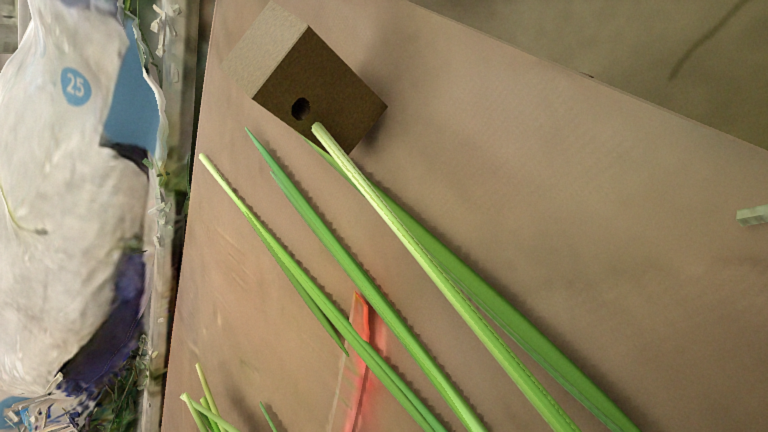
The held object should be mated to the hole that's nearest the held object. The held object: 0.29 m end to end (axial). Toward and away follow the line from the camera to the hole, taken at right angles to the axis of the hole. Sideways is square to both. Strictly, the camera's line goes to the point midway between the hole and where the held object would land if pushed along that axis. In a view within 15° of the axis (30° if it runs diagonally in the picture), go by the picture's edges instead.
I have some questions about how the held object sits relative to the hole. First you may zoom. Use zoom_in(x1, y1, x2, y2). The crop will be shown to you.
zoom_in(260, 60, 360, 160)
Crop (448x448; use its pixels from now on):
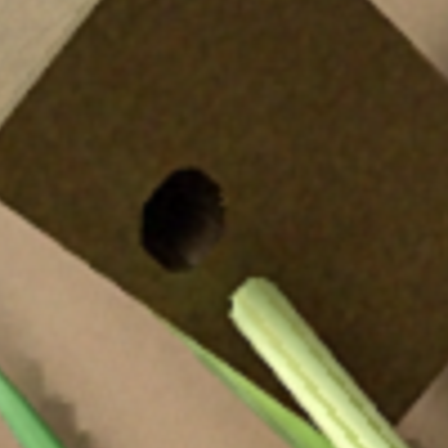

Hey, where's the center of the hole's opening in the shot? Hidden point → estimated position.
(183, 220)

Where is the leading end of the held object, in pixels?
(249, 298)

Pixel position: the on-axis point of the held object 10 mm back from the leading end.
(300, 360)

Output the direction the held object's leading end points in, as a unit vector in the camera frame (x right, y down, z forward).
[-0.49, -0.60, 0.63]

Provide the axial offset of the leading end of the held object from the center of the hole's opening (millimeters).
1.0

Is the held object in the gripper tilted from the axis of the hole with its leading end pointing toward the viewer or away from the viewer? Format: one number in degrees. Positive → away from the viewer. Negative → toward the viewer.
3

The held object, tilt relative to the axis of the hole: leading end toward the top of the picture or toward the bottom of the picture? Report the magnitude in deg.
5 deg up

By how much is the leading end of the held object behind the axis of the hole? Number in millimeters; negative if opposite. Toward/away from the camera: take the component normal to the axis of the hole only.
9.1
